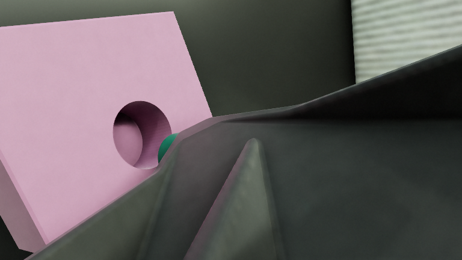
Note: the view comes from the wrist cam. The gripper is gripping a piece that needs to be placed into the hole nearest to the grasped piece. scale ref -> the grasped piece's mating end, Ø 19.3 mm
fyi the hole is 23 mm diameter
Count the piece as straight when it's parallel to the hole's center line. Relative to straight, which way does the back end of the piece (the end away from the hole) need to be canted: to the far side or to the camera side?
Far side
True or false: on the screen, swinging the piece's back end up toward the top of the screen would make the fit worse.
False
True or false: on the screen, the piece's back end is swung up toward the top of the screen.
False
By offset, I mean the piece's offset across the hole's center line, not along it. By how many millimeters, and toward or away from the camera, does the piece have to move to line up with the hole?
10.2 mm toward the camera.
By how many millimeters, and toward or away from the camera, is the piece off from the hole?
10.2 mm away from the camera.
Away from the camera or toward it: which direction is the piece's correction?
Toward the camera.
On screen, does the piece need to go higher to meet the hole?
Yes
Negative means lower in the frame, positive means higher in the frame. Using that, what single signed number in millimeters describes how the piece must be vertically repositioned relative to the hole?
+9.5 mm
